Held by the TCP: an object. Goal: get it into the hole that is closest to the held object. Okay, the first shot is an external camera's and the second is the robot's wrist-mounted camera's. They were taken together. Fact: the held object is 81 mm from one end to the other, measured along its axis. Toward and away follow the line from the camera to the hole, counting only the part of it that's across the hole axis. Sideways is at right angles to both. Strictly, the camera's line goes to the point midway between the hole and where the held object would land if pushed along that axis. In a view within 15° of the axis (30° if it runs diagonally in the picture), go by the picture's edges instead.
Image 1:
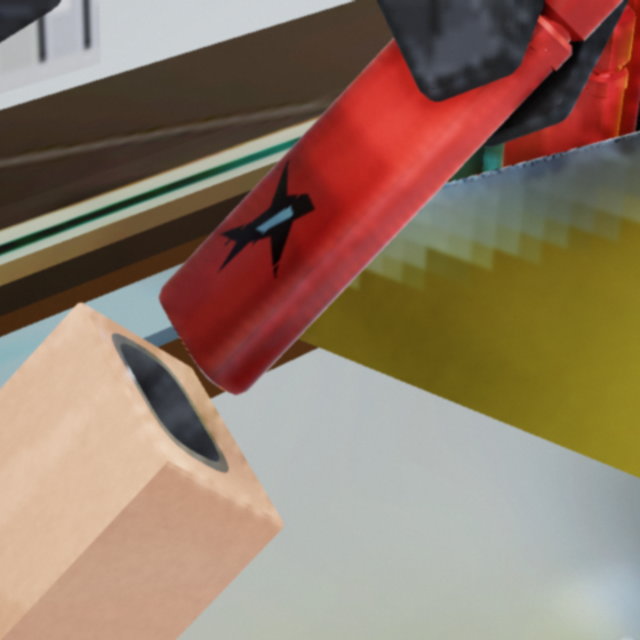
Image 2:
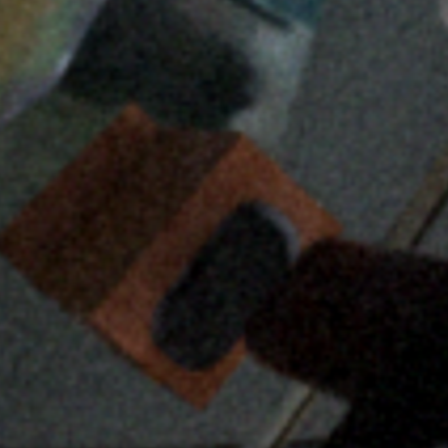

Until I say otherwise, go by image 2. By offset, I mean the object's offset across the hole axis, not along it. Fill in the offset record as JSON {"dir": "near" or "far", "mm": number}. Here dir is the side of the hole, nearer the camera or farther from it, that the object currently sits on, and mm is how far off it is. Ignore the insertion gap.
{"dir": "far", "mm": 7}
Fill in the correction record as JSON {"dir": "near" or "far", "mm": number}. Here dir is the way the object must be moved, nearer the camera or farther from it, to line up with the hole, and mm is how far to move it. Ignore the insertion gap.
{"dir": "near", "mm": 7}
